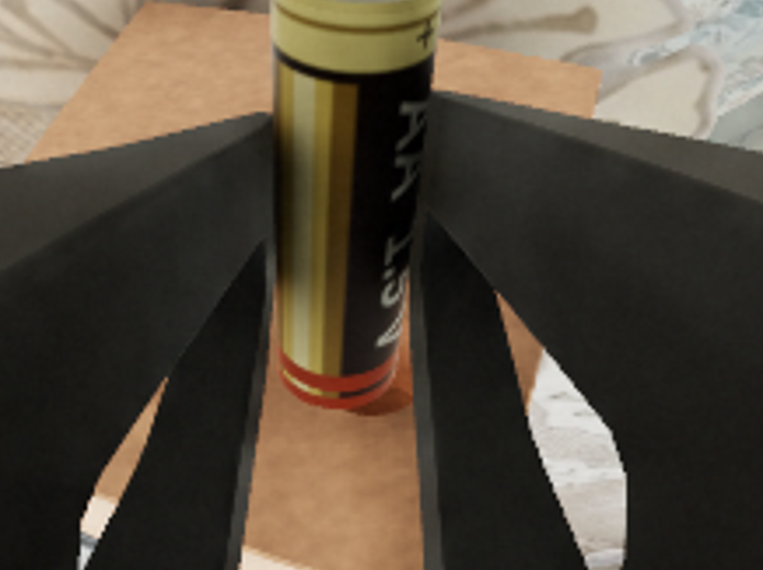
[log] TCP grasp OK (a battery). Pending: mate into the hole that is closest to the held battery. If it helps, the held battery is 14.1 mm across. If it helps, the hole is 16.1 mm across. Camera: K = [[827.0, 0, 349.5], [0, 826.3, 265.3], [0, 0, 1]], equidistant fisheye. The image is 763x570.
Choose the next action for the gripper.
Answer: Swing the battery's rear end 9° left and 11° closer to the camera, pivoting on its leading end. Shift the battery 5 mm right and 6 mm farther from the camera. Then push it straight in.
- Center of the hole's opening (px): (372, 362)
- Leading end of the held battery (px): (336, 366)
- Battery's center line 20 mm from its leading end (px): (343, 238)
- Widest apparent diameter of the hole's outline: 119 px
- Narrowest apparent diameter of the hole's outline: 103 px
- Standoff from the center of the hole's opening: 11 mm
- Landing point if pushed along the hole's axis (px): (344, 409)
